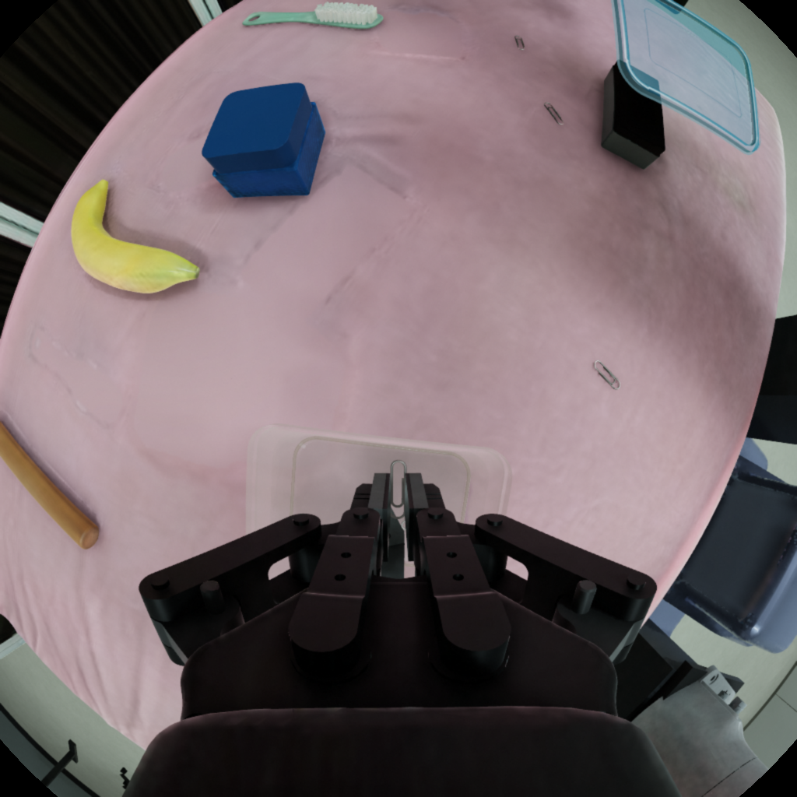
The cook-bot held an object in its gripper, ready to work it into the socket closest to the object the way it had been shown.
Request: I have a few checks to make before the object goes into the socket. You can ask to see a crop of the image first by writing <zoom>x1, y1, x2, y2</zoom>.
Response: <zoom>330, 450, 450, 570</zoom>
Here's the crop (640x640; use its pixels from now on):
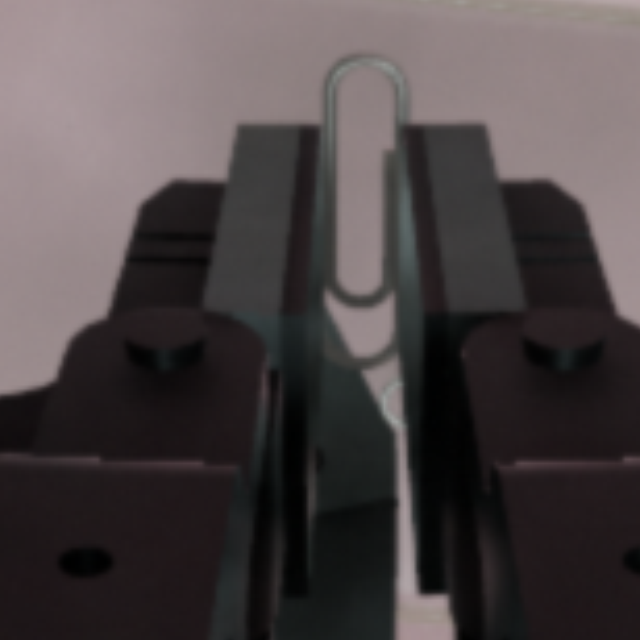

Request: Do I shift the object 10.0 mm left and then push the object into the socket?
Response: Not yet. Tilt the object's back end 7 deg away from the camera, pivoting on its leading end. Turn it 5 deg counterclockwise, as seen from its back end. Then make that move, and slide it straight in.

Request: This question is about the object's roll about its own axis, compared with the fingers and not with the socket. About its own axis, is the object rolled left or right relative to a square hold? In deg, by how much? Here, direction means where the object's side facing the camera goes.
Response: left, 6 deg

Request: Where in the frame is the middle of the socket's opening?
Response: [242, 458]

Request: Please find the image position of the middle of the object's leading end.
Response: [359, 369]

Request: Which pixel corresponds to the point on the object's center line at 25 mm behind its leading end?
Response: [360, 94]

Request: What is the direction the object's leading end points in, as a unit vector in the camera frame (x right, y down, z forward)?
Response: [0.00, 0.99, 0.15]

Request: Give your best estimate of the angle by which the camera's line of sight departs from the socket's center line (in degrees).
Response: 67 deg

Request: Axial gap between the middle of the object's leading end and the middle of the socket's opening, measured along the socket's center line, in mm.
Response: 8.4 mm

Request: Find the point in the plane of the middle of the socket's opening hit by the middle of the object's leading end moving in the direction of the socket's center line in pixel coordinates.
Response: [358, 459]

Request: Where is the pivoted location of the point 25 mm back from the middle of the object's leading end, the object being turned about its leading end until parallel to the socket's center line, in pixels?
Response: [361, 83]
